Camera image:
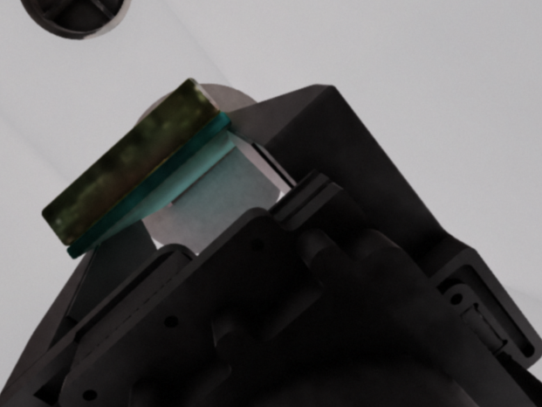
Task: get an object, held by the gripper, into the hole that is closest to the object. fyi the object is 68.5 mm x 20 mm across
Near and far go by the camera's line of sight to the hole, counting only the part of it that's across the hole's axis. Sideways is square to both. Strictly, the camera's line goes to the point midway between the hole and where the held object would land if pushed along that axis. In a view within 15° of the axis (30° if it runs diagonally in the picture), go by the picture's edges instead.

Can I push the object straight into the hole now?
Not yet. Tilt the object's rear end 6 degrees up in the image and 11 degrees away from the camera, pivoting on its leading end. Then slide it straight in.
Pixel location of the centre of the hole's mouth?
(196, 163)
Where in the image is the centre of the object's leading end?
(194, 162)
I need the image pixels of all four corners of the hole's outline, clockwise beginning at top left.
(152, 184), (223, 119), (243, 140), (169, 207)
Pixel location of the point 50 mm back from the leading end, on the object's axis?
(177, 164)
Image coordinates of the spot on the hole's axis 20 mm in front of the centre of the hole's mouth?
(187, 158)
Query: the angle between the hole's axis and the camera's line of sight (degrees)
20 degrees
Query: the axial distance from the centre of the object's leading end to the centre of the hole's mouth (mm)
3.5 mm
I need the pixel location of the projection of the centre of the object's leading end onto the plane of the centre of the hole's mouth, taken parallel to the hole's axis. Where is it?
(196, 163)
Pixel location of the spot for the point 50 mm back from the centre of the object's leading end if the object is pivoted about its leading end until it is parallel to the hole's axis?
(165, 147)
